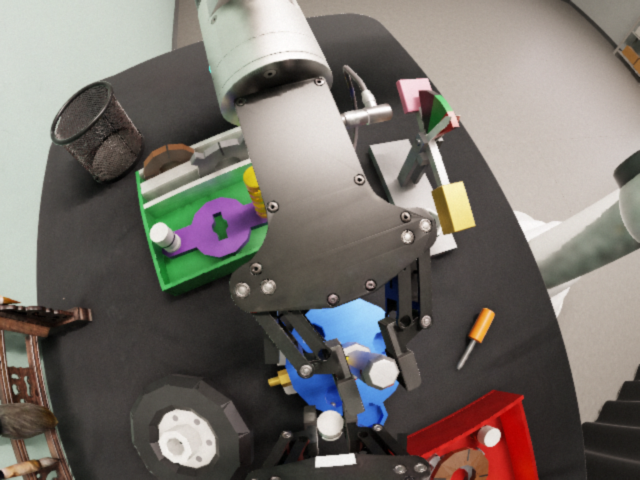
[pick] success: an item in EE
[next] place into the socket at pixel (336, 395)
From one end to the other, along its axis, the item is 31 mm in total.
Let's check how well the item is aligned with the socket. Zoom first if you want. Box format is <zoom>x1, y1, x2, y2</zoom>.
<zoom>250, 350, 380, 480</zoom>
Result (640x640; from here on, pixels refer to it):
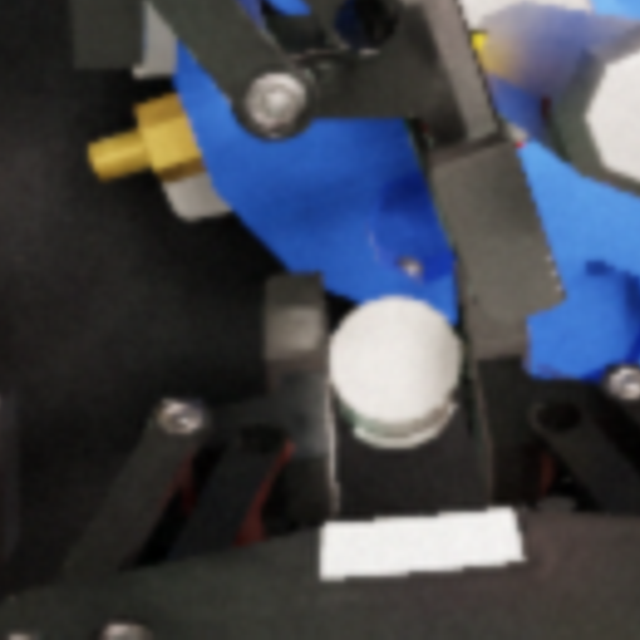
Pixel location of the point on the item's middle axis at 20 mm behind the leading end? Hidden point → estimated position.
(395, 372)
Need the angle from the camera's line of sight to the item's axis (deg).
9
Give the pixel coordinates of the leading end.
(396, 394)
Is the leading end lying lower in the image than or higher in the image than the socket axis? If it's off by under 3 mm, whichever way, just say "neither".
Lower
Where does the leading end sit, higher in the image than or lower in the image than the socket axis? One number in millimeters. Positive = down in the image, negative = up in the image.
24.6
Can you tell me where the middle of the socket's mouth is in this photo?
(426, 225)
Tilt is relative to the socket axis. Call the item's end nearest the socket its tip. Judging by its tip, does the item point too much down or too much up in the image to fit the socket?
down
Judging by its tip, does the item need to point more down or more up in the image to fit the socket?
up
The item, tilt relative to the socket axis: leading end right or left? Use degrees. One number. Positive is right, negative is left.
3
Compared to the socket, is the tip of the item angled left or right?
Right.
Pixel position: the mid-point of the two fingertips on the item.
(391, 316)
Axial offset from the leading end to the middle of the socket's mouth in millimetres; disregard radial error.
Hard to tell when looking along the axis: about 12 to 38 mm. A side view would settle it.
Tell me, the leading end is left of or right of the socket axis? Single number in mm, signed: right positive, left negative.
-5.9
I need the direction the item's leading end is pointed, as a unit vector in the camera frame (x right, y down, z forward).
[0.04, 0.72, 0.70]
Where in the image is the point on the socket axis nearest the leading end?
(435, 245)
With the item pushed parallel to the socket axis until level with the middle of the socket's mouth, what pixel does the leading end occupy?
(390, 365)
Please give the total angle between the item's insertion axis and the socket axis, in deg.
27
